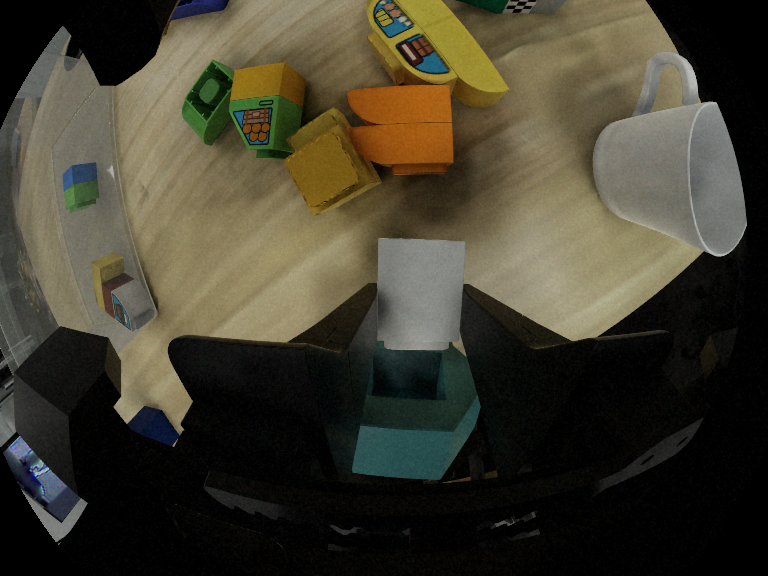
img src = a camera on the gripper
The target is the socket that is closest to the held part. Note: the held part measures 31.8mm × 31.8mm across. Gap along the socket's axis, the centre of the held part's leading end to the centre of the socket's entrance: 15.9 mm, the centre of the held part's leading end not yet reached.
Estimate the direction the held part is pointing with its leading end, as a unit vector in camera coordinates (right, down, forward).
[-0.02, 0.98, 0.18]

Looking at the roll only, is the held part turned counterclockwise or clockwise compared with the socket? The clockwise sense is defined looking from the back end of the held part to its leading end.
Counterclockwise

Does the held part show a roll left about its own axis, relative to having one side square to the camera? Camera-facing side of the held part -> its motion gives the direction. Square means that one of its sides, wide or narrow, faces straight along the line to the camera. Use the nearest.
No

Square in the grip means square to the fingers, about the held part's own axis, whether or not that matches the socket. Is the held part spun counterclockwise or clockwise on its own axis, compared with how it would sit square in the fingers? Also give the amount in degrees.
1° clockwise

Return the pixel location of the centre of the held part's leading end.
(414, 338)

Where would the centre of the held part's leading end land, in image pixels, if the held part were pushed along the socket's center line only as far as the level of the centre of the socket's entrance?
(412, 367)

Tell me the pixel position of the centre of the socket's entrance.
(405, 372)

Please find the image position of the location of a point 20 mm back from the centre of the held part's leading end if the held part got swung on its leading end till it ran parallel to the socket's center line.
(417, 297)

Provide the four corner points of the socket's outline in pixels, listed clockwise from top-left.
(373, 348), (441, 352), (446, 400), (360, 394)

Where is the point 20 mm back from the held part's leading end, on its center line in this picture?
(416, 294)

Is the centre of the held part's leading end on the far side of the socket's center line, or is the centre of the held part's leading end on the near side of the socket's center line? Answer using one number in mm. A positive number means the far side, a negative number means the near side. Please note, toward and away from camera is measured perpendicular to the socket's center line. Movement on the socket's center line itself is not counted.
4

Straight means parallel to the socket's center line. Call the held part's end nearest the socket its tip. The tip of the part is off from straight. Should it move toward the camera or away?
away

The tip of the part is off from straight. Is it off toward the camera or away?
toward

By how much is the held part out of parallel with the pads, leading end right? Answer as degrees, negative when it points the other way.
-1

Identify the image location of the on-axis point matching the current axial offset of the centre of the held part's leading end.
(407, 343)

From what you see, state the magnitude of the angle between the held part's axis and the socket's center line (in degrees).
11
